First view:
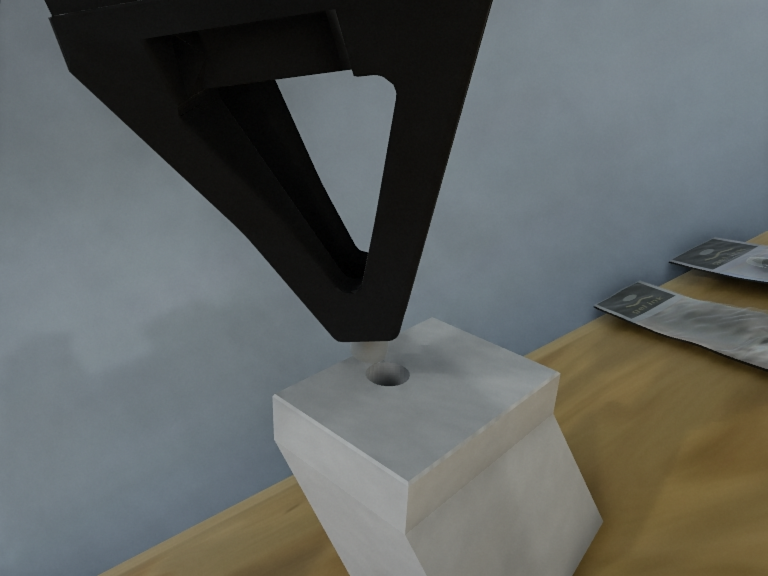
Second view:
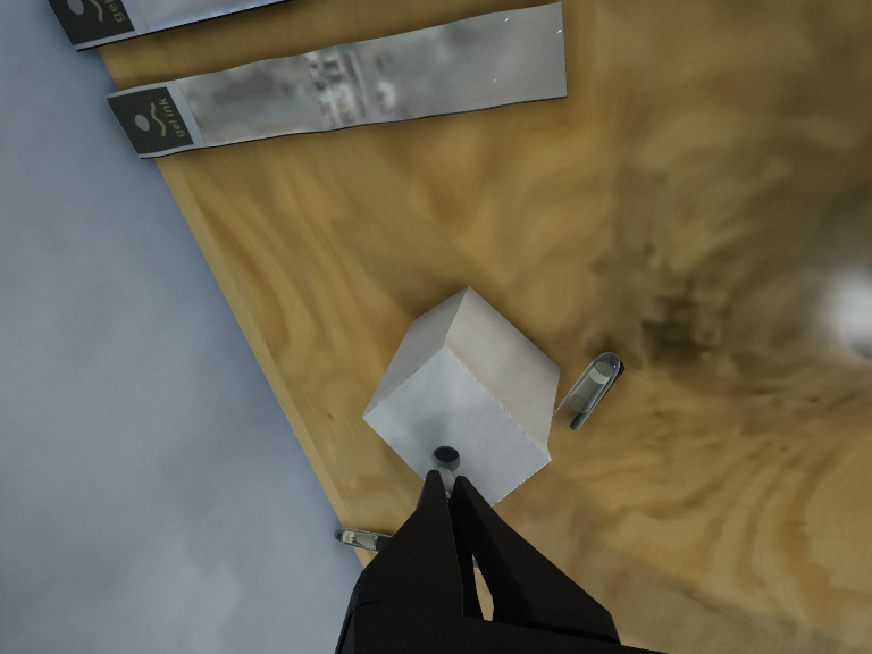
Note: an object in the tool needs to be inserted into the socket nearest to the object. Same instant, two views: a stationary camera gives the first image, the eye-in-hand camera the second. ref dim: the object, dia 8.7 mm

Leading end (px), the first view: (368, 350)
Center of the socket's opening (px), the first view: (387, 373)
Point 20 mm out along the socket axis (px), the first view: (391, 297)
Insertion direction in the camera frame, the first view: [-0.04, 0.91, 0.41]
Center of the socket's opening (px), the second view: (445, 459)
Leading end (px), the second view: (440, 478)
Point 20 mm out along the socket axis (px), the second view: (442, 487)
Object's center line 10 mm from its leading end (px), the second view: (444, 489)
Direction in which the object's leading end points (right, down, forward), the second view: [-0.14, -0.08, 0.99]
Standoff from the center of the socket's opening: 5 mm
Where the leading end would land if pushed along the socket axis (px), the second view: (440, 471)
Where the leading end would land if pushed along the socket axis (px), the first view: (367, 370)
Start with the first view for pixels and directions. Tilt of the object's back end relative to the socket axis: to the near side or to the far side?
Near side
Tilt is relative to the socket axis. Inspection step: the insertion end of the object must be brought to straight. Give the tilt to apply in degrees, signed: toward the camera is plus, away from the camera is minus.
11.0°
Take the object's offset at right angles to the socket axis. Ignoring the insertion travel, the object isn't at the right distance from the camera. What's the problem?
It's too far from the camera.
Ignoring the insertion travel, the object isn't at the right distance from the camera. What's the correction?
Bring it closer to the camera.
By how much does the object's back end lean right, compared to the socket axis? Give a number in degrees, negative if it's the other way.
8.0
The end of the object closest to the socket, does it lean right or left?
It leans left.
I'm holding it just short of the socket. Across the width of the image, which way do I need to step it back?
To the right.
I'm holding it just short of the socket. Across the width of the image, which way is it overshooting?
To the left.
